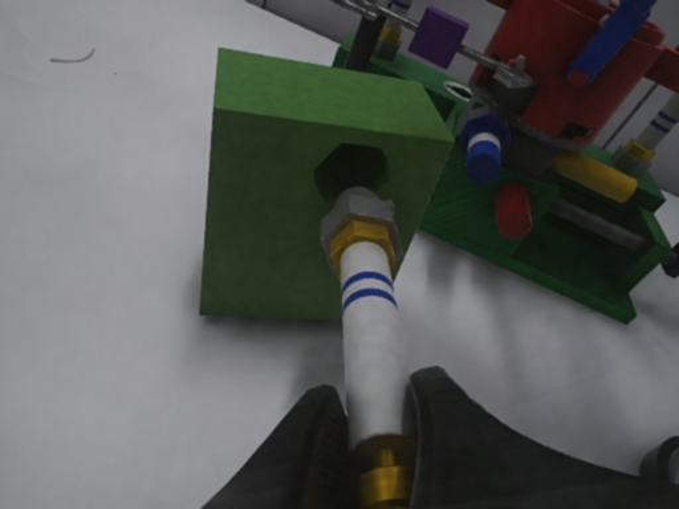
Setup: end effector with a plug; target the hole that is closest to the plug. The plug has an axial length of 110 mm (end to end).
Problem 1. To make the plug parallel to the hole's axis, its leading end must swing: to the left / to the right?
Left

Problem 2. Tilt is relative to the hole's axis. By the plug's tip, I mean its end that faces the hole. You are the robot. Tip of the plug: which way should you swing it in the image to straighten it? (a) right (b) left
b

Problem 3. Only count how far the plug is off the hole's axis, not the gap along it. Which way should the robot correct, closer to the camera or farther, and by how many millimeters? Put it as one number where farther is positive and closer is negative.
-6.4 mm

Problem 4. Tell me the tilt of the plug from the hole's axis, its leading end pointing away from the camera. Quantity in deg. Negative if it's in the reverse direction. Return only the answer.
12

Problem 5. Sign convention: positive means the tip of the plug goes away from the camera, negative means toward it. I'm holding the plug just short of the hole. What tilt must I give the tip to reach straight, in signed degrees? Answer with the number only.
-12

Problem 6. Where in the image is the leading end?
(357, 205)

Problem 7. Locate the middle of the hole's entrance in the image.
(352, 175)

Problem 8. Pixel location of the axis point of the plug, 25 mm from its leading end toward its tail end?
(361, 242)

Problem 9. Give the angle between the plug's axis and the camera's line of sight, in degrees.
27 degrees

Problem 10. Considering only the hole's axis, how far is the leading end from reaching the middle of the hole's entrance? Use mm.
8.3 mm

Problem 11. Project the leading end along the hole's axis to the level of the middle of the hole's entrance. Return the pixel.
(353, 190)

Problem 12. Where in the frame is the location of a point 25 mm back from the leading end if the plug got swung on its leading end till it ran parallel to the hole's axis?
(370, 254)
